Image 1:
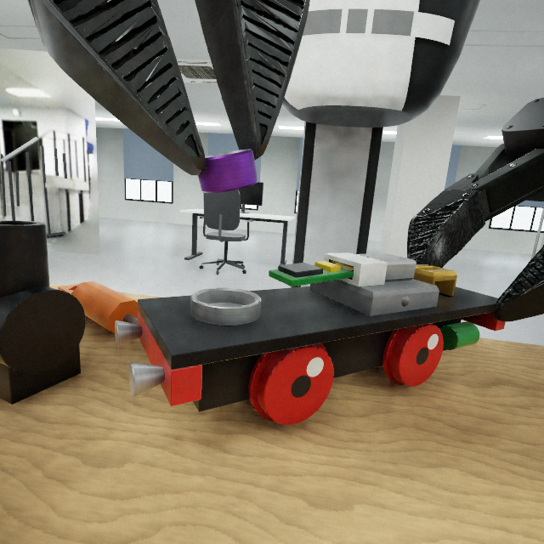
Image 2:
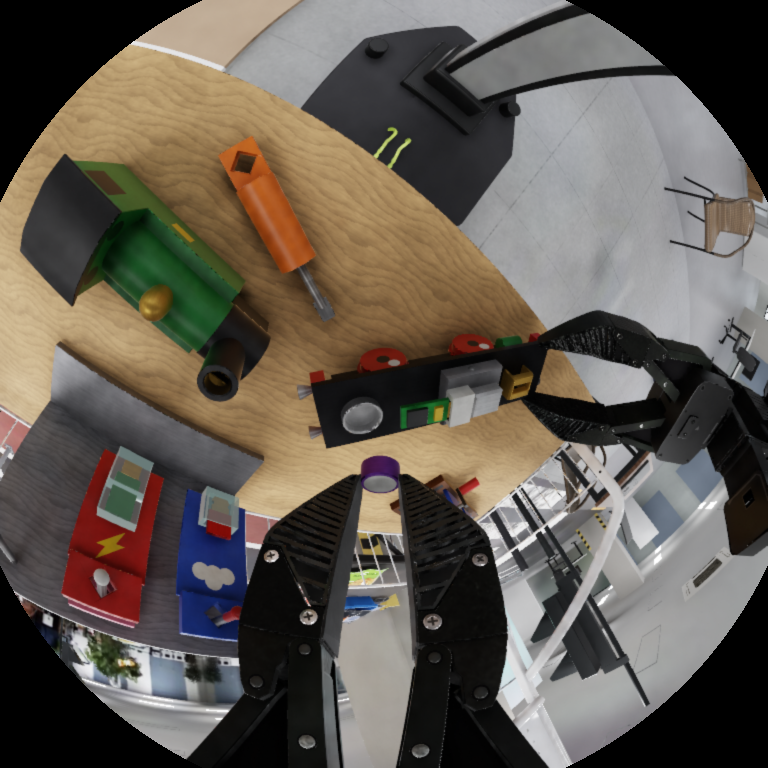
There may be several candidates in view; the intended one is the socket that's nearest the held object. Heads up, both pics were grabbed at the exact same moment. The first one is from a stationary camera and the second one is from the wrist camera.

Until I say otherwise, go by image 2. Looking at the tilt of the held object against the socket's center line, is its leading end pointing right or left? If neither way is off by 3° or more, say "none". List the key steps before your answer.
Leading end at x=380, y=466
10 mm back along its center line: x=380, y=484
If it were straight, that would be at x=386, y=483
The difference has a component of 6.5 px left
At about 2.26 px/mm, that's 6.5 / 2.26 = 2.9 mm
Its back end leans asin(2.9 / 10) = 17° that way, so its leading end points right
So: Right
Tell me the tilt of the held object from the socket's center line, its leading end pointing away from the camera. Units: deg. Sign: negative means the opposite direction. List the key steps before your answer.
Leading end at x=380, y=466
10 mm back along its center line: x=380, y=484
If it were straight, that would be at x=386, y=483
The difference has a component of 0.0 px toward the camera
At about 1.21 px/mm, that's 0.0 / 1.21 = 0.0 mm
Its back end leans asin(0.0 / 10) = 0° that way
So: 0
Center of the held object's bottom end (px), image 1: x=230, y=186
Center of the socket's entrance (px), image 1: x=226, y=296
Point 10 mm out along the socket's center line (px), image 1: x=227, y=267
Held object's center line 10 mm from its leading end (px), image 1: x=223, y=153
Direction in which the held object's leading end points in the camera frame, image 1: [0.16, 0.91, 0.38]
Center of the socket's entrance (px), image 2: x=363, y=419
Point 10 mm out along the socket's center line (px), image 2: x=367, y=431
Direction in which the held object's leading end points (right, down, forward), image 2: [0.01, -0.63, 0.77]
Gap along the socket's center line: 35.4 mm
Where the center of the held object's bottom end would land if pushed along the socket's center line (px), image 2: x=363, y=416
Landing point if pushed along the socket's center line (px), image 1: x=225, y=295
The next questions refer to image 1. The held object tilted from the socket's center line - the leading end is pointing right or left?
Right
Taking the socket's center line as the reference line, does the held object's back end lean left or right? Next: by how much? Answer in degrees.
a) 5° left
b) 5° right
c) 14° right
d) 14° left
d
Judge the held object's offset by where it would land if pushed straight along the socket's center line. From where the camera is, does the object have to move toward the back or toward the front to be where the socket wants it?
front
